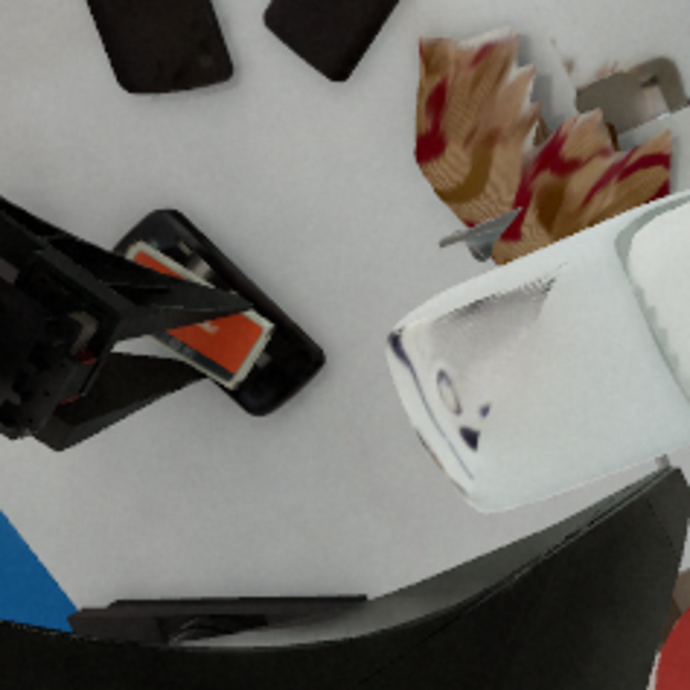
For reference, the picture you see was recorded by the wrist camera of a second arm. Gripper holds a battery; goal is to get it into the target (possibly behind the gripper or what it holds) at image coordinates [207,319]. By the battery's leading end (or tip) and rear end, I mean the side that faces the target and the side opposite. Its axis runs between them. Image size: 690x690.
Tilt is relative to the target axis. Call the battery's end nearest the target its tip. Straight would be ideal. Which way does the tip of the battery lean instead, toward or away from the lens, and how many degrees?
Away from the lens, 3°
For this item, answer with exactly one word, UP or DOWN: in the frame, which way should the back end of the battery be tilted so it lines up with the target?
UP
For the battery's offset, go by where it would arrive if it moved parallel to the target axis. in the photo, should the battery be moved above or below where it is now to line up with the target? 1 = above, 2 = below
2
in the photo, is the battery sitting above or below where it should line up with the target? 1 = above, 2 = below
1
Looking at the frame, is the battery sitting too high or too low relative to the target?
Too high
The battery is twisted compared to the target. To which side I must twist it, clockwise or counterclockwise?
Clockwise
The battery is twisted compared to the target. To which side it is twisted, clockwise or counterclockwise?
Counterclockwise
